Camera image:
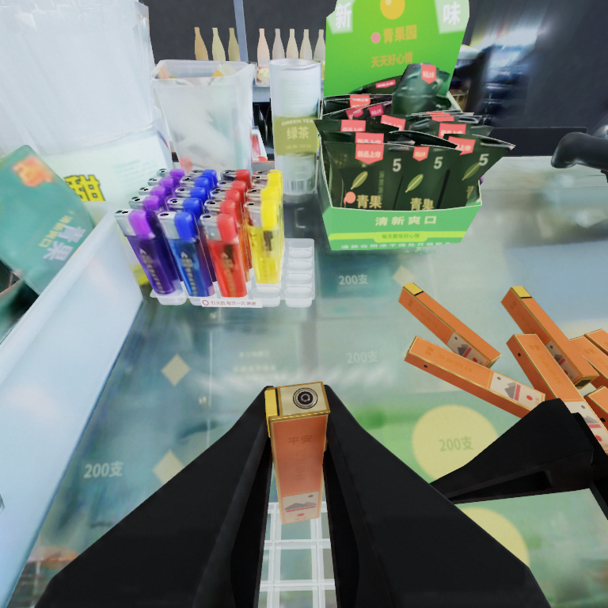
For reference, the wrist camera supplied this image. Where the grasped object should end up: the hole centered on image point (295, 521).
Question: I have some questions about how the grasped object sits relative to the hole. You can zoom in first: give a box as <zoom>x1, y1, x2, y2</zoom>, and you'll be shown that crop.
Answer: <zoom>250, 430, 400, 580</zoom>
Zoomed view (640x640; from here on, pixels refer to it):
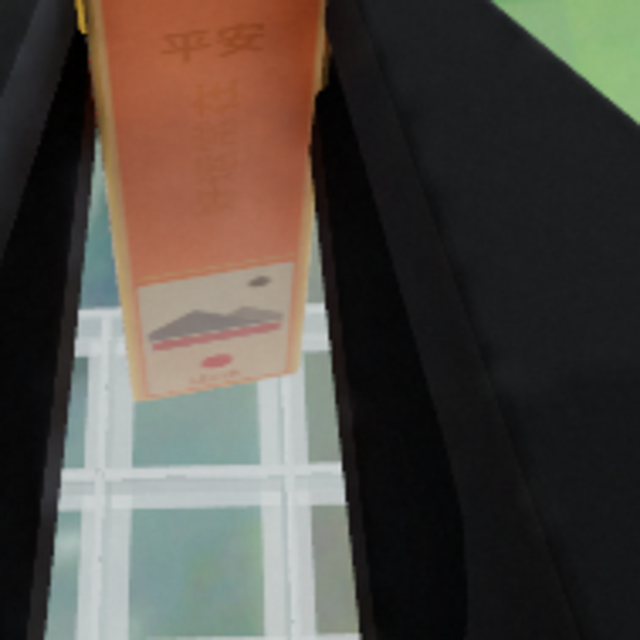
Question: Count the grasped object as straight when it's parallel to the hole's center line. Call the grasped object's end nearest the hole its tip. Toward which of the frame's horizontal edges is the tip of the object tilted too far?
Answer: Toward the bottom edge
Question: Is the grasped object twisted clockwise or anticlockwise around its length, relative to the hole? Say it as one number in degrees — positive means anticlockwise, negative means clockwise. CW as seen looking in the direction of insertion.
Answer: 7
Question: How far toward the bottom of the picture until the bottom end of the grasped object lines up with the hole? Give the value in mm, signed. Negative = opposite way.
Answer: 4.8
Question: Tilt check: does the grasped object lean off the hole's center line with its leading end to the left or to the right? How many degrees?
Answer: right, 1 deg
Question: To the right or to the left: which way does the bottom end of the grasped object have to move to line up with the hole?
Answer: left
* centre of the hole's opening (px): (194, 389)
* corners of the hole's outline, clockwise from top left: (110, 320), (277, 314), (285, 463), (106, 470)
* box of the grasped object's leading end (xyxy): [122, 257, 301, 405]
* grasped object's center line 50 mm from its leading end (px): (205, 95)
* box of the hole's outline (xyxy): [106, 314, 285, 470]
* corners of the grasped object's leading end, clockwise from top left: (122, 283), (281, 257), (301, 375), (132, 405)
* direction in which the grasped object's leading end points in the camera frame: [0.00, 0.79, 0.61]
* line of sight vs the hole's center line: 8 deg
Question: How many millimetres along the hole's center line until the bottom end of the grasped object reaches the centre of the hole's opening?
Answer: Can't tell exactly from nearly end-on: about 0 to 11 mm. A look from the side would help.
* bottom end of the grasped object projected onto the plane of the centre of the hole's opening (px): (209, 335)
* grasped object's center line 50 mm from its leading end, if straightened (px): (209, 196)
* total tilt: 9 deg
